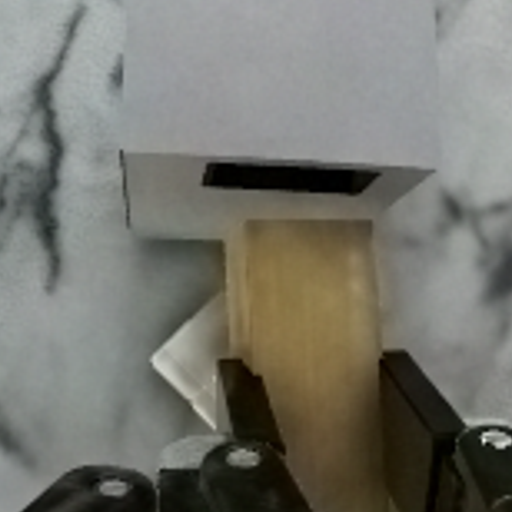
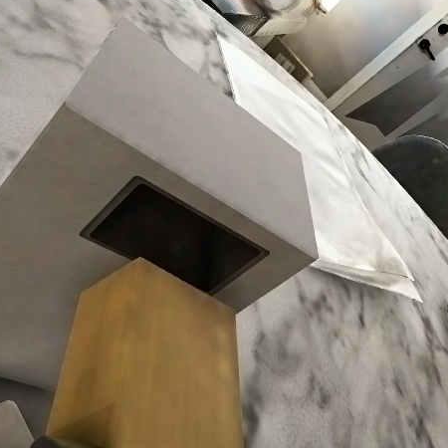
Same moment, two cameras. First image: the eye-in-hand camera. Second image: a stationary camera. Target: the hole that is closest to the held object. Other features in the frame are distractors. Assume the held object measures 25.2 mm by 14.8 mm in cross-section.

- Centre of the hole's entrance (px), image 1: (288, 179)
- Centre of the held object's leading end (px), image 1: (297, 226)
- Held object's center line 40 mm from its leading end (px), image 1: (310, 440)
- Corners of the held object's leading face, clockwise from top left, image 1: (223, 234), (244, 218), (374, 219), (343, 234)
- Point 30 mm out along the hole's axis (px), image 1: (284, 344)
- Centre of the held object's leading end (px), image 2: (163, 301)
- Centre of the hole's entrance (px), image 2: (178, 244)
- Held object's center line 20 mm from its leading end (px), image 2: (153, 419)
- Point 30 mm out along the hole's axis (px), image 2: (150, 417)
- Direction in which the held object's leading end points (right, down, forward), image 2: [-0.14, -0.64, 0.75]
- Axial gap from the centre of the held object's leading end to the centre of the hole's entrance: 7.3 mm
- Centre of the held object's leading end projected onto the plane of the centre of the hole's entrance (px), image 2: (169, 269)
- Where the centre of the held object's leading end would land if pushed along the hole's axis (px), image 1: (297, 189)
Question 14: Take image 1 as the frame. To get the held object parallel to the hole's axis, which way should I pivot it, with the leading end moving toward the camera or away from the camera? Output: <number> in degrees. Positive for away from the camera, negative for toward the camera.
0
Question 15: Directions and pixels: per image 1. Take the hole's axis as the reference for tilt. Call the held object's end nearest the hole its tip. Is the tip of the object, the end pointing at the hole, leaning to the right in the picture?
No
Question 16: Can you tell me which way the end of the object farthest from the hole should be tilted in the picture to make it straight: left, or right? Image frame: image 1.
Left
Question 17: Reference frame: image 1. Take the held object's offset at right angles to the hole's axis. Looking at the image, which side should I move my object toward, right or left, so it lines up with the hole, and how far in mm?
Left, 1.8 mm
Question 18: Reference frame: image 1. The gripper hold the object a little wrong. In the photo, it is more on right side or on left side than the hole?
Right side
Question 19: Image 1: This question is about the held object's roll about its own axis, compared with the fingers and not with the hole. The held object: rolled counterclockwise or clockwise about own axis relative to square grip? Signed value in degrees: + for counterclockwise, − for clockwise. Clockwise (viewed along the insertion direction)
-10
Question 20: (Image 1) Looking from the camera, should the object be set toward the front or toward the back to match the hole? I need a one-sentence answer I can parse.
It should be set toward the front.
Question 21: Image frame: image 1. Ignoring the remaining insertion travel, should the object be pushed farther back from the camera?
No.
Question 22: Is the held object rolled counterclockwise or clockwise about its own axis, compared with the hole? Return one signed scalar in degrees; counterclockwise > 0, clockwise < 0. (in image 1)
-10
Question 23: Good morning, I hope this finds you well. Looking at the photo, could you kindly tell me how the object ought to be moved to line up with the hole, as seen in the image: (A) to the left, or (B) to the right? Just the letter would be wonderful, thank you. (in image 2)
B
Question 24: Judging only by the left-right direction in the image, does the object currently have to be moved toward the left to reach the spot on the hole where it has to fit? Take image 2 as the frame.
No
